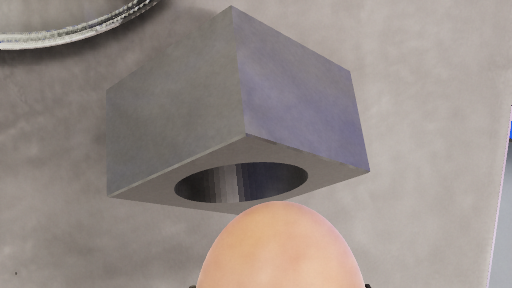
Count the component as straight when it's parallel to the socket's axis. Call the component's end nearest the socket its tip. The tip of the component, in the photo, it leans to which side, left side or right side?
right

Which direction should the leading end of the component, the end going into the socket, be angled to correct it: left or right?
left

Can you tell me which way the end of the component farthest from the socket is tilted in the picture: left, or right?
Left

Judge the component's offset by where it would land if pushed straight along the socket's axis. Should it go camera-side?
No.

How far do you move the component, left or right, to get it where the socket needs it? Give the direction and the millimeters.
10.1 mm left
